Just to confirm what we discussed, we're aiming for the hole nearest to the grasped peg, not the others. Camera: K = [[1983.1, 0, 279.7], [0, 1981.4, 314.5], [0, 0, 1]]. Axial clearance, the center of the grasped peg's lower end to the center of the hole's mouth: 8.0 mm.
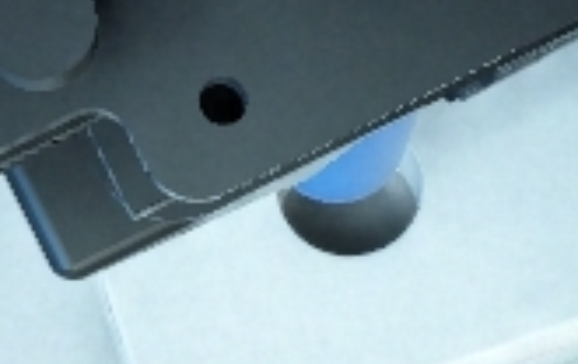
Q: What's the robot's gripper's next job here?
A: Tilt the grasped peg's top 3 degrees to the left and 5 degrees further from the camera, pivoting on its lower end. Shift the grasped peg 1.4 mm to the right and 3.7 mm nearer to the camera. Then slide it straight in.
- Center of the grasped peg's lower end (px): (336, 133)
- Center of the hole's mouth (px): (349, 185)
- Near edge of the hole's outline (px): (351, 255)
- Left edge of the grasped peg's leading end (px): (265, 135)
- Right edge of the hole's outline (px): (422, 183)
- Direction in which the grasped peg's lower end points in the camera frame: [-0.01, 0.14, 0.99]
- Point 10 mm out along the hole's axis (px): (349, 159)
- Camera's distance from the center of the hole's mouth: 23.2 cm
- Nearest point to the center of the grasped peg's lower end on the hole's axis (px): (349, 164)
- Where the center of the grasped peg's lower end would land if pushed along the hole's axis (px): (336, 155)
